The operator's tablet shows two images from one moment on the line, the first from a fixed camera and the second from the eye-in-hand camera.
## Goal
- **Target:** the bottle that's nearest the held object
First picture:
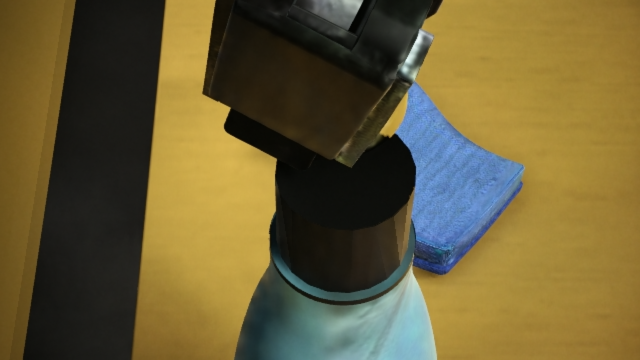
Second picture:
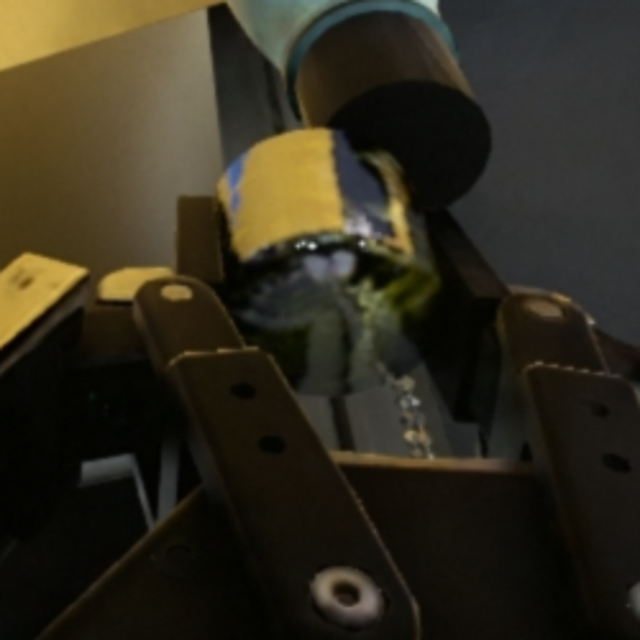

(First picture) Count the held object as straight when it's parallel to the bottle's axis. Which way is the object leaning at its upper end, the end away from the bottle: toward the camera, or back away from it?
Back away from it

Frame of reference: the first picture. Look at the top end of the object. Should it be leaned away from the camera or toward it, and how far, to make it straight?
Toward the camera, 4 degrees

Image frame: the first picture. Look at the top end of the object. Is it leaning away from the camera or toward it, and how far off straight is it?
Away from the camera, 4 degrees

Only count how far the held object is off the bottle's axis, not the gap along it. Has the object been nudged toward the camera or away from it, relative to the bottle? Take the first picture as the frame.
Away from it

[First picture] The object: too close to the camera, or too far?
Too far

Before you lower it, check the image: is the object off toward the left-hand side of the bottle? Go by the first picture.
Yes

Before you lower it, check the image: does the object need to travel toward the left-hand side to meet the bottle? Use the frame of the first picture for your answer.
No
